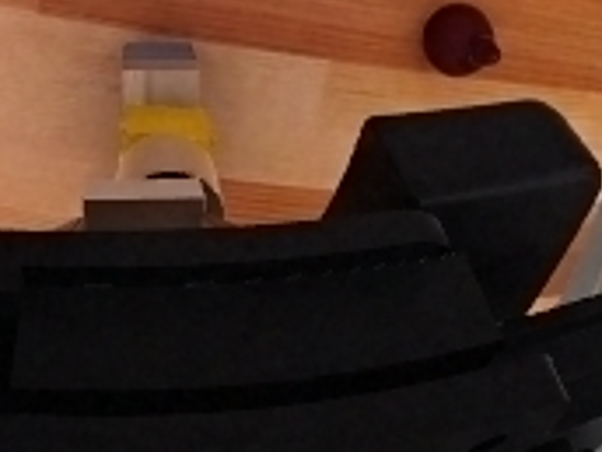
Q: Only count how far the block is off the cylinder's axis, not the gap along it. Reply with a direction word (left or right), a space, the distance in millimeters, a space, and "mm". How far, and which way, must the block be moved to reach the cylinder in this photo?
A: right 7.3 mm
